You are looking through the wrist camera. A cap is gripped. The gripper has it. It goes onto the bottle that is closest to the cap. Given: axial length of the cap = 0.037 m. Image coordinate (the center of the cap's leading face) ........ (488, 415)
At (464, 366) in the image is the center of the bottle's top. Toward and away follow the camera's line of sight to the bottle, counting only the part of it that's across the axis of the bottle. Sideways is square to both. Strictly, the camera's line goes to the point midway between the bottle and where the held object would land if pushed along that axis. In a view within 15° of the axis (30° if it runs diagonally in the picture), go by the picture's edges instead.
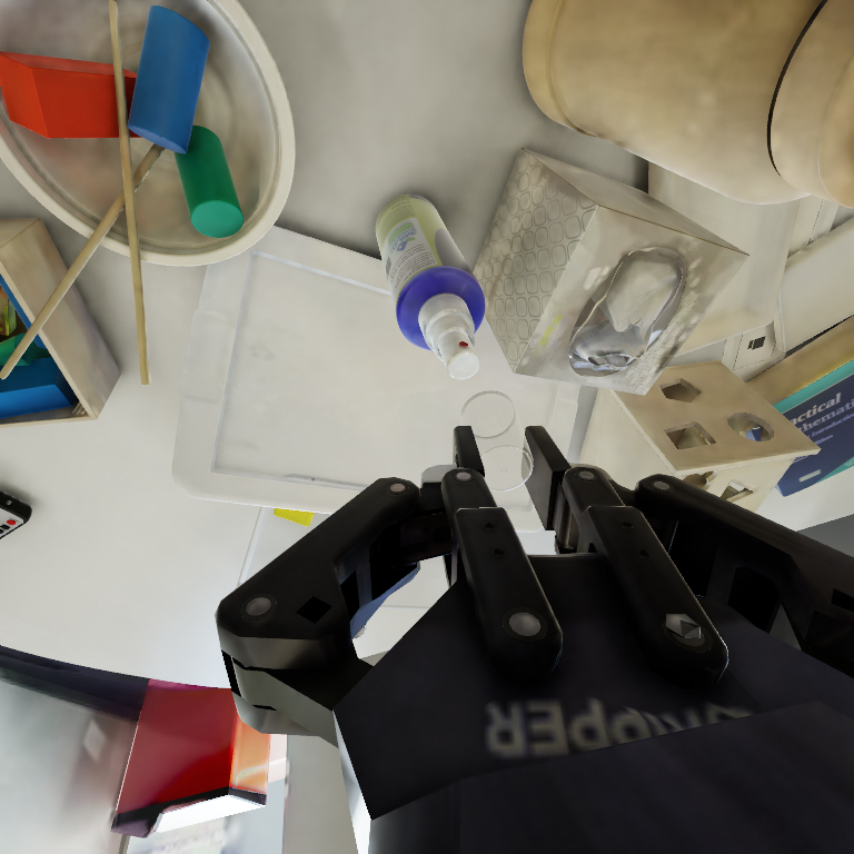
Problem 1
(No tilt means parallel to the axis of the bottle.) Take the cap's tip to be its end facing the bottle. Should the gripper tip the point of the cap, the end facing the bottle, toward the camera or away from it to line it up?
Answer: Toward the camera
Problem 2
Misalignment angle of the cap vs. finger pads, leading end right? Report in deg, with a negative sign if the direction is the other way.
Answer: -1
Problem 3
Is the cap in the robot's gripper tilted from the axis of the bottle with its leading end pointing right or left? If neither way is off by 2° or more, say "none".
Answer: right
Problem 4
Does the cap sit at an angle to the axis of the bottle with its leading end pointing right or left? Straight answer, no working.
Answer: right
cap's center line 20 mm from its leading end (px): (496, 442)
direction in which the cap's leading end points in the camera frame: [-0.03, -0.53, 0.85]
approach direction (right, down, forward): [-0.17, -0.66, 0.73]
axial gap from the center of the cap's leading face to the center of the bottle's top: 37.2 mm
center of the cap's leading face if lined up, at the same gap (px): (484, 417)
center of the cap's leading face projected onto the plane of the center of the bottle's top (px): (467, 364)
